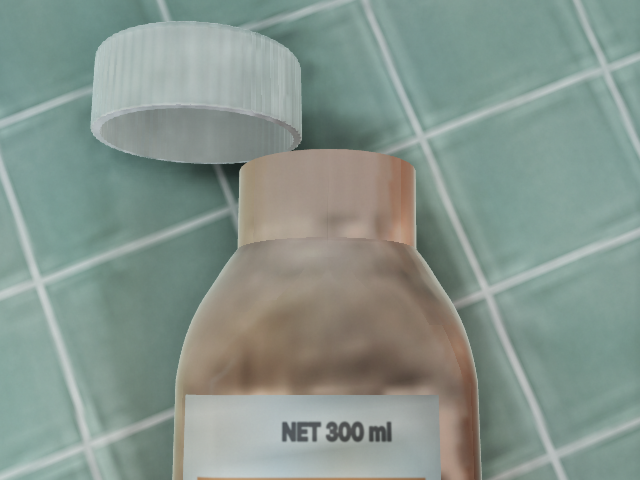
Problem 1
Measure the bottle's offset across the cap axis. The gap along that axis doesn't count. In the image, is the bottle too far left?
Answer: No
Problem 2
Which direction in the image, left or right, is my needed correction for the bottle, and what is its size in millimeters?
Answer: Left, 25.5 mm
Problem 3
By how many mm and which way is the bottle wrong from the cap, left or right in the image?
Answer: 25.5 mm right
